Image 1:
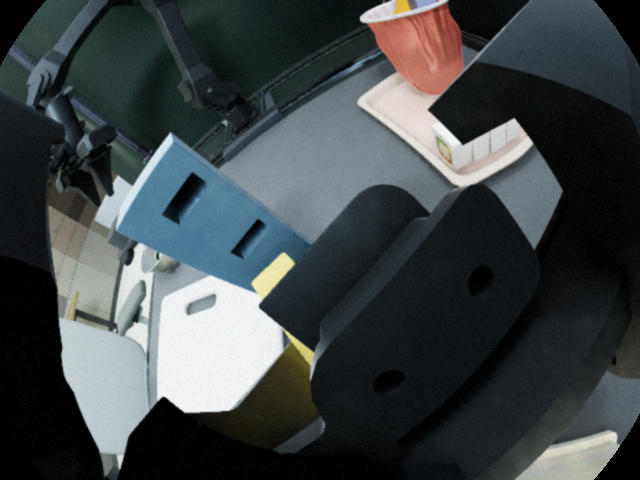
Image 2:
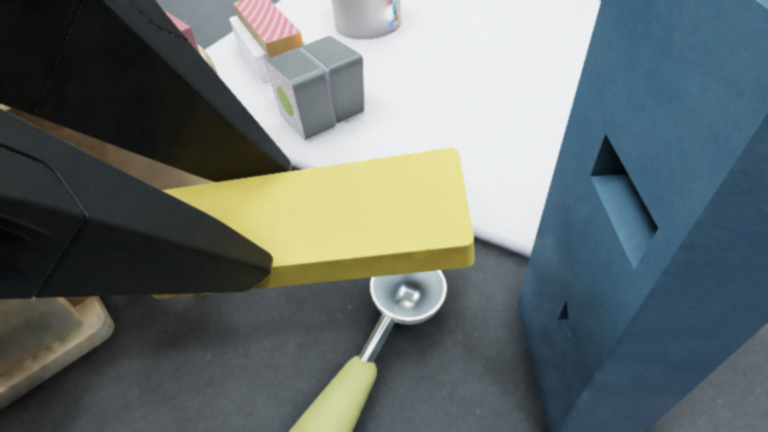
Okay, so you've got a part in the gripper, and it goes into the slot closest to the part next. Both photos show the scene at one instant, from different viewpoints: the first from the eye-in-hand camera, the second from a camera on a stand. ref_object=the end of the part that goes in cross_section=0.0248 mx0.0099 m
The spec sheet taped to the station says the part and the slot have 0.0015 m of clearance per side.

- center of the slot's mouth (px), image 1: [250, 239]
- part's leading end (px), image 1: [271, 270]
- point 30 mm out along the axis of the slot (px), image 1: [270, 268]
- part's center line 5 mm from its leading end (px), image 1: [275, 276]
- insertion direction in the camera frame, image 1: [-0.56, -0.52, 0.65]
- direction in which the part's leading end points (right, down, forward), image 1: [-0.60, -0.58, 0.55]
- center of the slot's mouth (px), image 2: [619, 198]
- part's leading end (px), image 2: [467, 204]
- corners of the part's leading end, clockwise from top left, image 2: [459, 146], [475, 244], [476, 266], [461, 173]
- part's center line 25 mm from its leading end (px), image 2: [354, 219]
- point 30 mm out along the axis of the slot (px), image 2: [476, 206]
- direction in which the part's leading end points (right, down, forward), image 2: [0.98, -0.13, -0.15]
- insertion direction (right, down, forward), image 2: [1.00, -0.06, -0.04]
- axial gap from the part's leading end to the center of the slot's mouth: 31.8 mm
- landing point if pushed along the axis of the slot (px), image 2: [619, 196]
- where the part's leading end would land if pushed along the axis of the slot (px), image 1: [250, 240]
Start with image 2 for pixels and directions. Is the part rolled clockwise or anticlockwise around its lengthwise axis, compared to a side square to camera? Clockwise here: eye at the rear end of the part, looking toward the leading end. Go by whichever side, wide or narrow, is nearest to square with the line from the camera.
anticlockwise
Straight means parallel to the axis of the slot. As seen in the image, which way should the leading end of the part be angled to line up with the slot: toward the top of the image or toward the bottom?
bottom
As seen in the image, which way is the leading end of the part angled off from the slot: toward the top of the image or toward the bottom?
top
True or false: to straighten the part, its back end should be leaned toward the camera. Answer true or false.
true
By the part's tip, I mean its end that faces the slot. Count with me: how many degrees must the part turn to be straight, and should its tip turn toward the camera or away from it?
6 degrees, away from the camera.
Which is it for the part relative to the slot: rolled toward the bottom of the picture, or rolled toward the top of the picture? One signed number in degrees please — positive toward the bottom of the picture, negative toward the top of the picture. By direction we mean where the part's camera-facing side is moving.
10
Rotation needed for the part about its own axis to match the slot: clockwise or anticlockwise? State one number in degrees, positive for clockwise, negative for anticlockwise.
-10
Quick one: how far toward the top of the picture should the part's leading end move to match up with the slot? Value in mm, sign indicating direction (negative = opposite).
-0.5
